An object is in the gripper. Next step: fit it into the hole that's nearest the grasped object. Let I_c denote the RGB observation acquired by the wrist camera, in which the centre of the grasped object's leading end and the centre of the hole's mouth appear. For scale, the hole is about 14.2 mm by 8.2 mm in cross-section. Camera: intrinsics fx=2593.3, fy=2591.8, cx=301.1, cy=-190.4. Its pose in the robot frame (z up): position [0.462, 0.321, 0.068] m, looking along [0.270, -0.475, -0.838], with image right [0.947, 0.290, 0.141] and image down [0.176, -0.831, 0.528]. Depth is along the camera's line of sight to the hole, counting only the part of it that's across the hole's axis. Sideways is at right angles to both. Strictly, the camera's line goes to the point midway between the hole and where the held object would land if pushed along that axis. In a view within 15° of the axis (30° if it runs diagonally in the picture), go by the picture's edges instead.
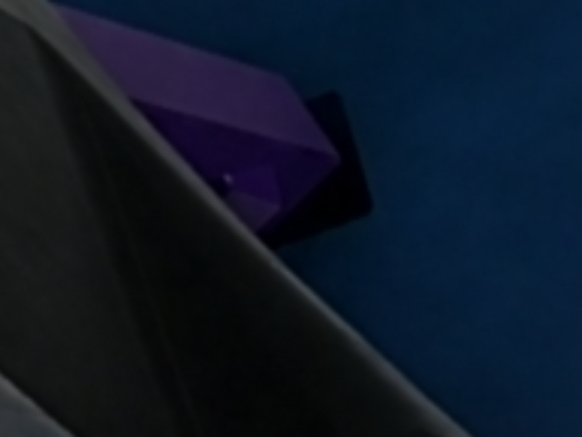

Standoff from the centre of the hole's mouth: 3.6 mm
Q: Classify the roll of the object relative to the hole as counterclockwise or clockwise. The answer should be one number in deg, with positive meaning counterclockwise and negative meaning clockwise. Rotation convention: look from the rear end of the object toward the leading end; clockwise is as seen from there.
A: 14.1
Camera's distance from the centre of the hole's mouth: 13.7 cm
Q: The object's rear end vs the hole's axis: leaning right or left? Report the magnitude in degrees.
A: 22.5° left
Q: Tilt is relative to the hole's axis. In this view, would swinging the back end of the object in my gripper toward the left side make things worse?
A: Yes
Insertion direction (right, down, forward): [0.29, 0.62, 0.73]
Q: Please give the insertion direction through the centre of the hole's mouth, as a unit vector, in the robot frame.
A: [0.58, -0.78, -0.24]
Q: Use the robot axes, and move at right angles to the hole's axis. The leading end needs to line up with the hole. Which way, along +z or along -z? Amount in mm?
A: 2.5 mm -z
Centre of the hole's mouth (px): (229, 196)
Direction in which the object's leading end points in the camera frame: [0.50, 0.25, 0.83]
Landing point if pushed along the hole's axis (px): (253, 231)
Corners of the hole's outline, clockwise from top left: (90, 181), (338, 88), (375, 212), (116, 308)
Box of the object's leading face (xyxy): [122, 72, 346, 319]
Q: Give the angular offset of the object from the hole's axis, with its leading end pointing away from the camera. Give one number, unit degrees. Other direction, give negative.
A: 12.3
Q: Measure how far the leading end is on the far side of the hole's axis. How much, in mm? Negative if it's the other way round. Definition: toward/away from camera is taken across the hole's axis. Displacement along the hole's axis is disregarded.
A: -2.7
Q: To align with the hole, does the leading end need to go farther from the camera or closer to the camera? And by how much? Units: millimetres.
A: 2.7 mm farther
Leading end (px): (232, 196)
